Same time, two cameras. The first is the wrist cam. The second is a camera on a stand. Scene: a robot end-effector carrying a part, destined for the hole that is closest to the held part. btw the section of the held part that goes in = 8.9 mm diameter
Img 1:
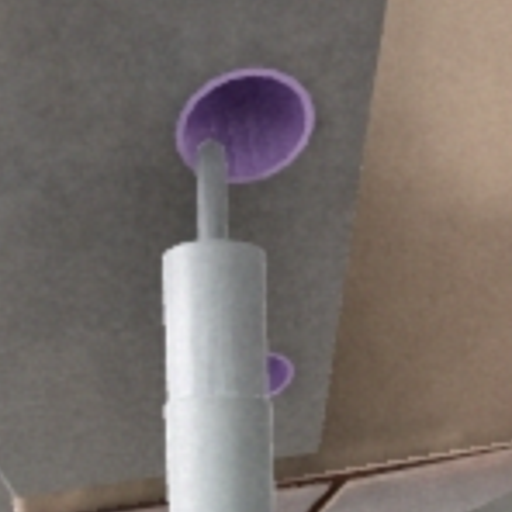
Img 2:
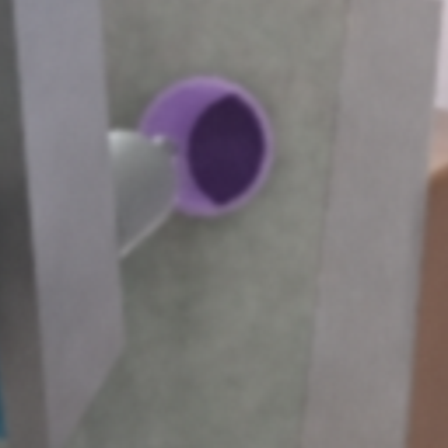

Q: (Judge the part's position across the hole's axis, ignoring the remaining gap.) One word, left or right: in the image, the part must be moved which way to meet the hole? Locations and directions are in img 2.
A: right

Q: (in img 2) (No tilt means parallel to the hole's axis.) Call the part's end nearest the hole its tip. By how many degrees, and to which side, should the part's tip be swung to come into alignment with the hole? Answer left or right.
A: 9.0 degrees, left

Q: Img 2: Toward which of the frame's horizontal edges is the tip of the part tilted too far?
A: Toward the top edge

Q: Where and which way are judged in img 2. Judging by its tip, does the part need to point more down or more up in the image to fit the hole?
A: down
